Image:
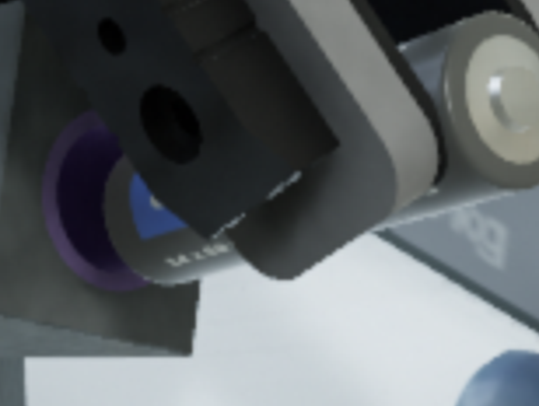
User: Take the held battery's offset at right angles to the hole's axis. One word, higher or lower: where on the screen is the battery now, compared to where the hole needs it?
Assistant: lower
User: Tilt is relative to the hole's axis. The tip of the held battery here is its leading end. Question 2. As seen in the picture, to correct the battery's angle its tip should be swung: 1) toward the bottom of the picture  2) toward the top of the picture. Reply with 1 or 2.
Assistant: 2
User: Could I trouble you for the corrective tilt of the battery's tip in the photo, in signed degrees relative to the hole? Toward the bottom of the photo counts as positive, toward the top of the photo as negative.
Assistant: -7°
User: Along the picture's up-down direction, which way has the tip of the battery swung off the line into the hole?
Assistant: Downward
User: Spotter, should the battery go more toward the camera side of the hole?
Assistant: Yes
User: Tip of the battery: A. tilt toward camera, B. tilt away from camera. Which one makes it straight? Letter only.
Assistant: A
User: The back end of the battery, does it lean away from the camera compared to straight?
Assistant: No
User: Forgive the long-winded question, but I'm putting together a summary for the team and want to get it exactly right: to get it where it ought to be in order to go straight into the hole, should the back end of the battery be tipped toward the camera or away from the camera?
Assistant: Away
